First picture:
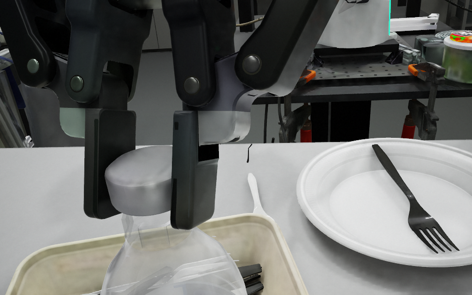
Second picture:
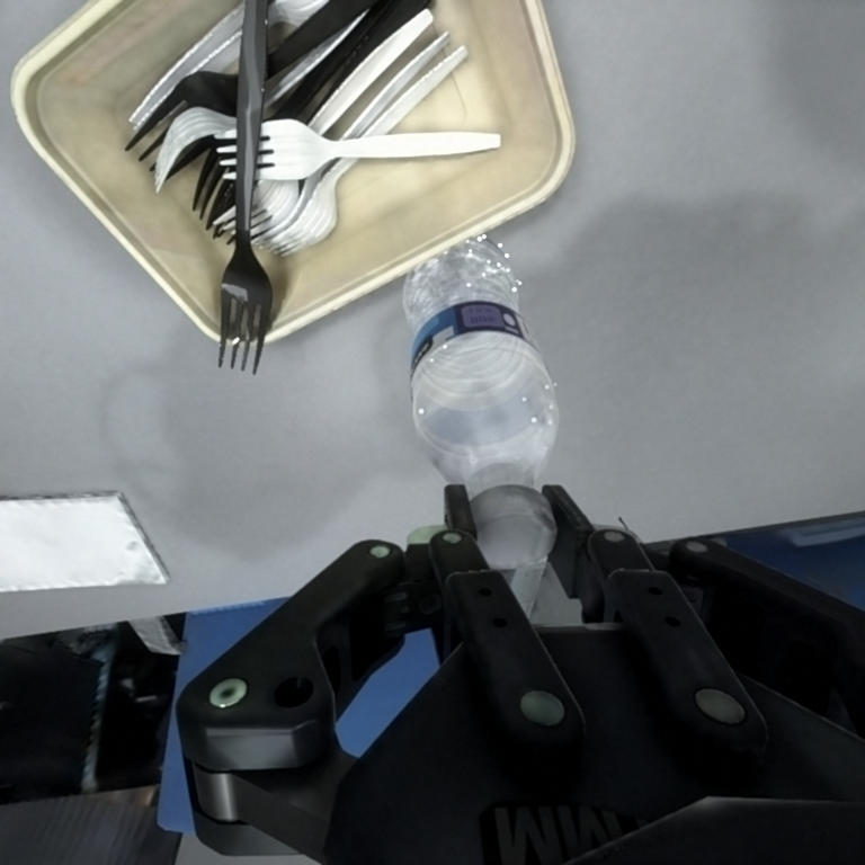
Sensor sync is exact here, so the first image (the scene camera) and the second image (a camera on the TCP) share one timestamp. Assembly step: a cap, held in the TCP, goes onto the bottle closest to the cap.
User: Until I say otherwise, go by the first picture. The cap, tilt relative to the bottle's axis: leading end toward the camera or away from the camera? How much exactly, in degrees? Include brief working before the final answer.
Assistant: If it were straight, the cap would be seen about 59° from end-on
It's seen about 59° from end-on
Its back end leans 59 - 59 = 0°
Answer: 0 degrees

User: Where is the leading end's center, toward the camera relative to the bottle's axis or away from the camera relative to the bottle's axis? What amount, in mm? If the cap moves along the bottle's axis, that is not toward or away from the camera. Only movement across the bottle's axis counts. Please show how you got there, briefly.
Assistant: The first picture: leading end at (154, 193), bottle at (155, 208)
The second picture: leading end at (505, 513), bottle at (504, 506)
Let g be the gap along the axis, d the offset away from the first picture's camera, and s the offset to the right in the first picture
s ≈ 0.6 mm
In the first picture it looks 5.3 mm out along the axis: 0.83 g + 0.55 d = 5.3
In the second picture it looks 2.6 mm out along the axis: 0.76 g - 0.61 d - 0.22 s = 2.6
Solving: g = 5.1 mm, d = 1.9 mm
Answer: away, 1.9 mm
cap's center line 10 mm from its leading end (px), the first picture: (148, 168)
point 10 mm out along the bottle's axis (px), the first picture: (150, 184)
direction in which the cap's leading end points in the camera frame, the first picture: [0.09, 0.89, 0.44]
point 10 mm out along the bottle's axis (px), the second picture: (509, 529)
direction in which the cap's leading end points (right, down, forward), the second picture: [-0.03, -0.64, 0.77]
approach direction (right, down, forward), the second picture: [-0.05, -0.64, 0.76]
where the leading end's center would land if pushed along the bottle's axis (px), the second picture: (503, 502)
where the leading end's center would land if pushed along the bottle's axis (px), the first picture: (156, 204)
